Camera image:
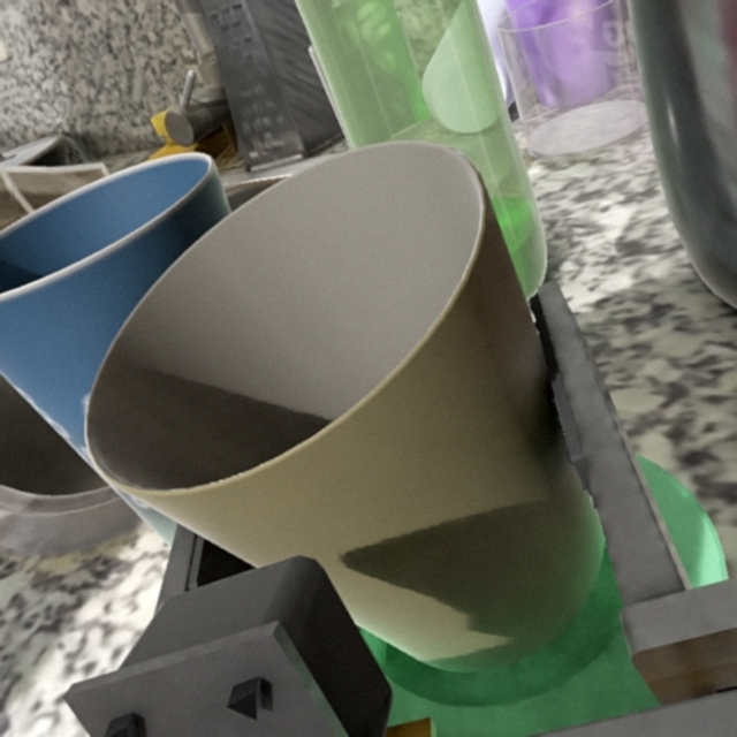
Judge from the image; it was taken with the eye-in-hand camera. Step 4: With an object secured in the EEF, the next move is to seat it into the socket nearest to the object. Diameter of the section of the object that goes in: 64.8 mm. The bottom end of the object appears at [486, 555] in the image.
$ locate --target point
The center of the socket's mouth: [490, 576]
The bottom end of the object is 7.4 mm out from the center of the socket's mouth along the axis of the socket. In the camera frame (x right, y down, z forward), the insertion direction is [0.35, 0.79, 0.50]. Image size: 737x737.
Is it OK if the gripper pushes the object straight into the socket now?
Not yet. Swing the object's back end 11° to the right and 7° further from the camera, pivoting on its lower end. Then push it straight in.
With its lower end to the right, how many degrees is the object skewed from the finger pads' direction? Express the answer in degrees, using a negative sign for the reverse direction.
1
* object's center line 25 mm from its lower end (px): [440, 500]
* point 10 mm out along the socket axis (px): [479, 549]
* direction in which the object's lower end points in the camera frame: [0.50, 0.64, 0.59]
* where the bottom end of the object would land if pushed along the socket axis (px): [494, 575]
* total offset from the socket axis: 1.1 mm
